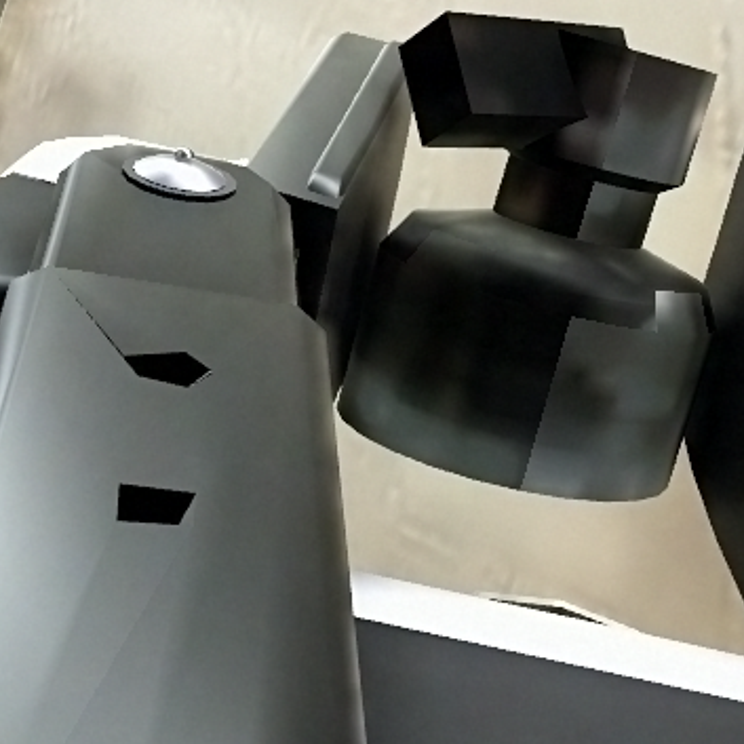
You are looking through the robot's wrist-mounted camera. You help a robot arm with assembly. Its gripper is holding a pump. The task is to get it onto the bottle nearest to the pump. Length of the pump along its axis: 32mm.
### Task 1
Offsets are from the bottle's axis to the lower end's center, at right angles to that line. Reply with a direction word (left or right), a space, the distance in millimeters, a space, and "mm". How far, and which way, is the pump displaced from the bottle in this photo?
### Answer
left 9 mm
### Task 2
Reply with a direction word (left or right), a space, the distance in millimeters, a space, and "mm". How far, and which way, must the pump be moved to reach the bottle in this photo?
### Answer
right 9 mm
